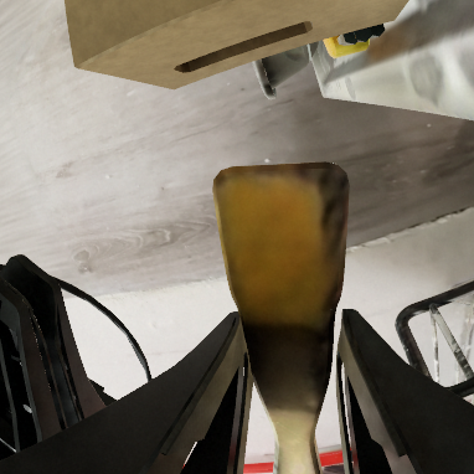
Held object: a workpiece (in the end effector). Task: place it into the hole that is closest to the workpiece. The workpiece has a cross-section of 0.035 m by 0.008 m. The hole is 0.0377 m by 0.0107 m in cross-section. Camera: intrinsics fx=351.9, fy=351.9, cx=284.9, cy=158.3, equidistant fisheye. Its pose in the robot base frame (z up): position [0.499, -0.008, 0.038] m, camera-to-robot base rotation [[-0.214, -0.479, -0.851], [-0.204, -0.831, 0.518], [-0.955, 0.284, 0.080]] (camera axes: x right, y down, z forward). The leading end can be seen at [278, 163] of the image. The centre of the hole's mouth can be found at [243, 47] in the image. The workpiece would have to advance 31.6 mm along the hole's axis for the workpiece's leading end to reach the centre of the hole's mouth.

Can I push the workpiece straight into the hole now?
No. Swing the workpiece's tail end 13° right and 3° farther from the camera, pivoting on its leading end. Then guide it straight in.
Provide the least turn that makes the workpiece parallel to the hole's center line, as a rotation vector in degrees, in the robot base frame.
[11, -7, -4]
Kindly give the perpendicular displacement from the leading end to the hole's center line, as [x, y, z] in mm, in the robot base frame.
[-0.1, 0.0, 0.0]
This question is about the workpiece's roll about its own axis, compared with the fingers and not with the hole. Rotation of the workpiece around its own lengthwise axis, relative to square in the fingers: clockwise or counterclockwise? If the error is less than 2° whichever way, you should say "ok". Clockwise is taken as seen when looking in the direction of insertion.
Counterclockwise
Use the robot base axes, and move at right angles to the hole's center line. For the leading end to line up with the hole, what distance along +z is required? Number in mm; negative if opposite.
0
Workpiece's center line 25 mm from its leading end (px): [284, 258]
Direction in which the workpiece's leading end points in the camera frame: [-0.06, -1.00, -0.01]
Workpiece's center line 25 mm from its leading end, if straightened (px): [305, 252]
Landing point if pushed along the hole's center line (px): [243, 47]
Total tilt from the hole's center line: 14°
